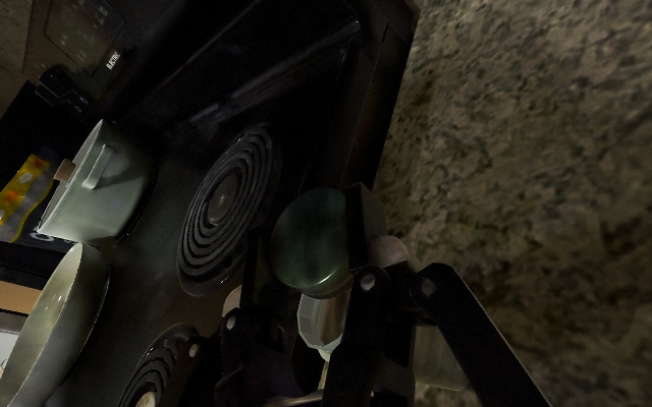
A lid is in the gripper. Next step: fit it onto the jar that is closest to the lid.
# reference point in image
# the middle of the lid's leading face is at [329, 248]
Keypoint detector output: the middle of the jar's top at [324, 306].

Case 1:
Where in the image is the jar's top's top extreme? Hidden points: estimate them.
[340, 268]
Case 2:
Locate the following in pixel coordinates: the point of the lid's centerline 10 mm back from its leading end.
[316, 240]
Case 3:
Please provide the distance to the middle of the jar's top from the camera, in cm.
18.1 cm
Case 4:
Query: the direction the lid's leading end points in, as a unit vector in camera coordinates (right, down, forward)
[0.54, 0.43, 0.72]
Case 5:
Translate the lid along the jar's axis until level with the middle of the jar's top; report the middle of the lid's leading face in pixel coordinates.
[356, 262]
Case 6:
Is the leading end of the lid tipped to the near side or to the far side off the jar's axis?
far side
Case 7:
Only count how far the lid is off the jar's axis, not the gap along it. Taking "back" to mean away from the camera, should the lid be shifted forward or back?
back
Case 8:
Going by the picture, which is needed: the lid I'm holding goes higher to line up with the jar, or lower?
lower
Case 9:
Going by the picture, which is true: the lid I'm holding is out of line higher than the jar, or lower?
higher
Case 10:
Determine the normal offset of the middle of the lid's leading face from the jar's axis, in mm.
26.5 mm
